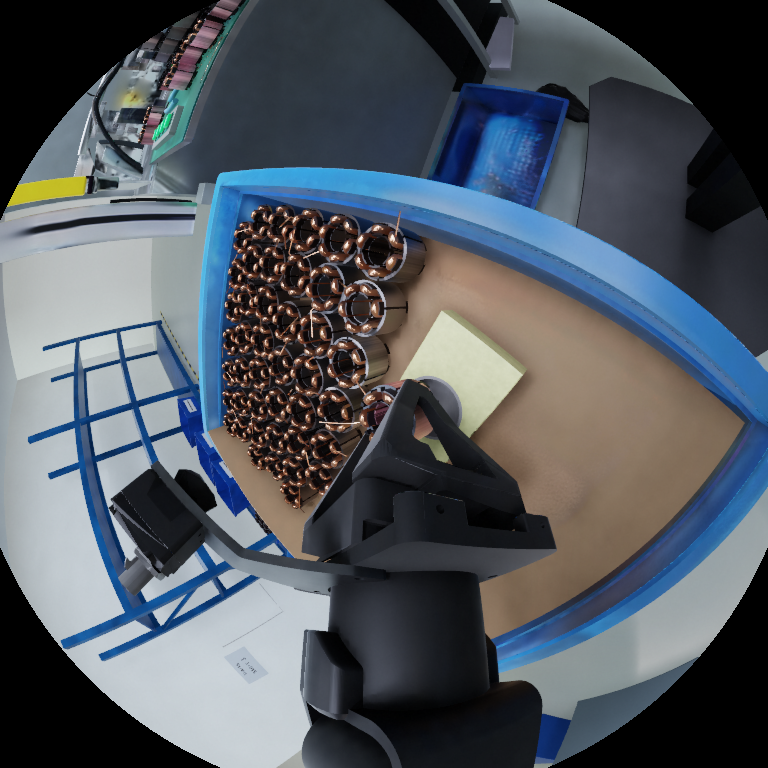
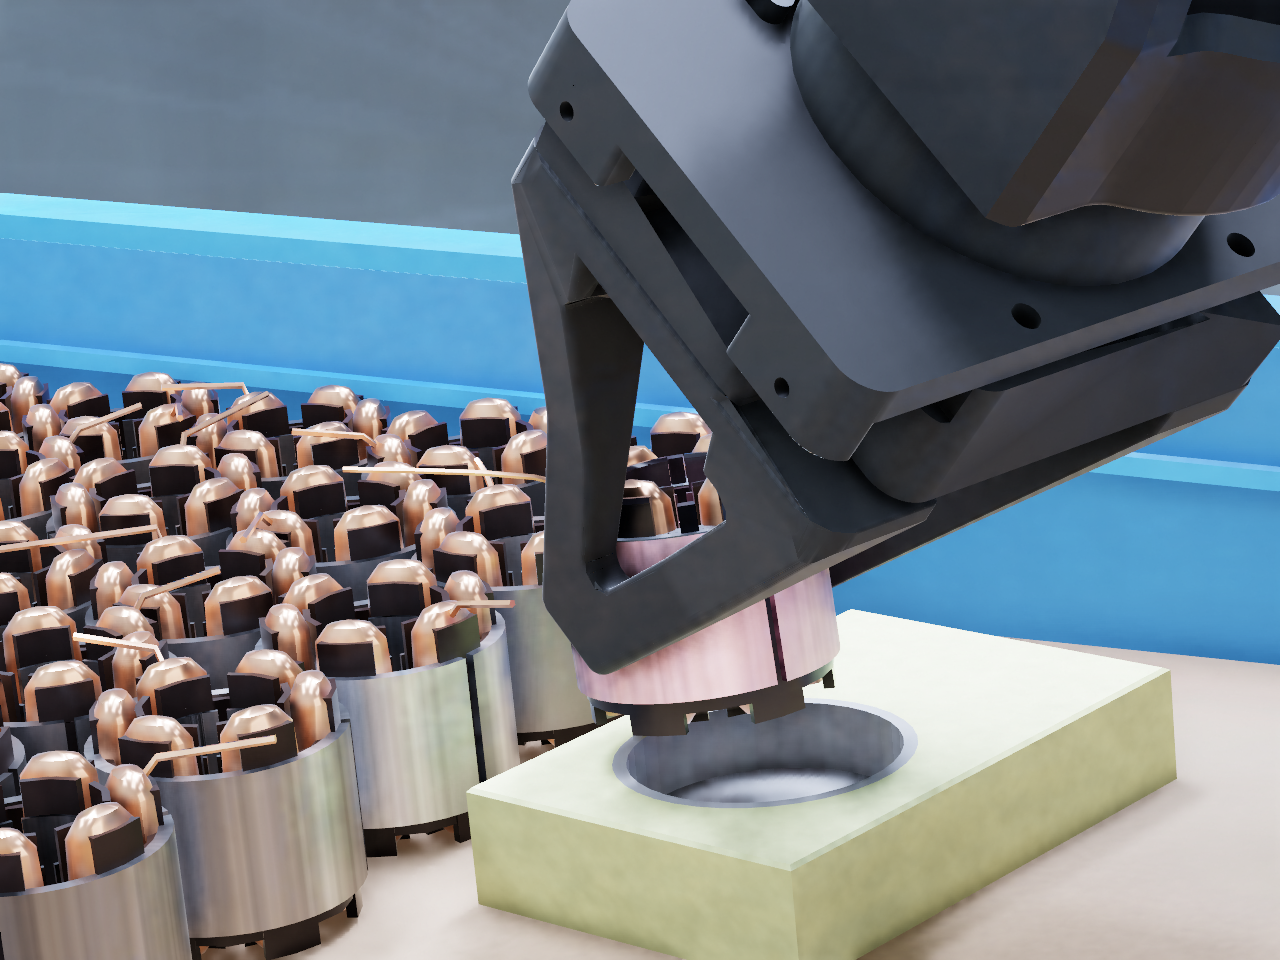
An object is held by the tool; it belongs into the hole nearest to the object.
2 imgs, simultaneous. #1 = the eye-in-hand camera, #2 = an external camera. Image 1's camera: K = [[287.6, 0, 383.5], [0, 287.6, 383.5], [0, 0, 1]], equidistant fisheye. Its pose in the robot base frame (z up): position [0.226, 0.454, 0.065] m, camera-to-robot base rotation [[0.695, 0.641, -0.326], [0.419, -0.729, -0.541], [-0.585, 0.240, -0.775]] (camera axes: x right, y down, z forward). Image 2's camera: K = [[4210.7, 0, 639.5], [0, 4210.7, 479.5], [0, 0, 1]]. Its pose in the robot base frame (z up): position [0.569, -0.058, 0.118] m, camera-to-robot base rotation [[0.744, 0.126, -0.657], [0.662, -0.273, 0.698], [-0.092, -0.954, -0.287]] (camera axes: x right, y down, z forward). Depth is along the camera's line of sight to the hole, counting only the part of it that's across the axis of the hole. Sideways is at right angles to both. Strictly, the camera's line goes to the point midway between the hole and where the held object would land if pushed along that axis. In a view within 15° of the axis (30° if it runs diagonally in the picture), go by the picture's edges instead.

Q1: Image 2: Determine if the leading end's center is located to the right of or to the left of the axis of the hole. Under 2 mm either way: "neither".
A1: Left
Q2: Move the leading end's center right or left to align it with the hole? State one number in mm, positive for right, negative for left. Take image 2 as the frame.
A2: 6.4
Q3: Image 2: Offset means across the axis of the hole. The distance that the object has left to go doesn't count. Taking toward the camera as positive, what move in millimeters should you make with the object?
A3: 3.2 mm
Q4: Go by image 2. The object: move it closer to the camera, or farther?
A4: Closer
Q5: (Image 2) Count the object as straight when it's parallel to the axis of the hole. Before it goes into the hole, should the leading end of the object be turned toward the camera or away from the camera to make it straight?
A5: away
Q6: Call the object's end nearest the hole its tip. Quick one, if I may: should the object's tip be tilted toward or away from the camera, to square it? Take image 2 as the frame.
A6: Away
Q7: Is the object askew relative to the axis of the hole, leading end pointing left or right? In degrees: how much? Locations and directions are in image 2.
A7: Right, 3°
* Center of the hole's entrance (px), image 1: [430, 408]
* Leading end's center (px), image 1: [416, 407]
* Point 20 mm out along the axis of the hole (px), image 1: [415, 419]
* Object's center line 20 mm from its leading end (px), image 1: [396, 414]
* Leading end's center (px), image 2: [714, 699]
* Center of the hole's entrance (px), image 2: [764, 751]
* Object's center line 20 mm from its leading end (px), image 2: [693, 562]
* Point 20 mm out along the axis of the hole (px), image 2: [752, 616]
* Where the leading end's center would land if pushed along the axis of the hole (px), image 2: [718, 747]
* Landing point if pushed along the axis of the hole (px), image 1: [421, 403]
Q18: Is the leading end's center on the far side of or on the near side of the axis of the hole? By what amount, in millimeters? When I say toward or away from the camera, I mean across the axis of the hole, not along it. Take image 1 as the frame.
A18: Far side, 4.0 mm
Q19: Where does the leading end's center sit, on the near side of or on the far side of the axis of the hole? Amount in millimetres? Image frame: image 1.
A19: Far side, 4.0 mm
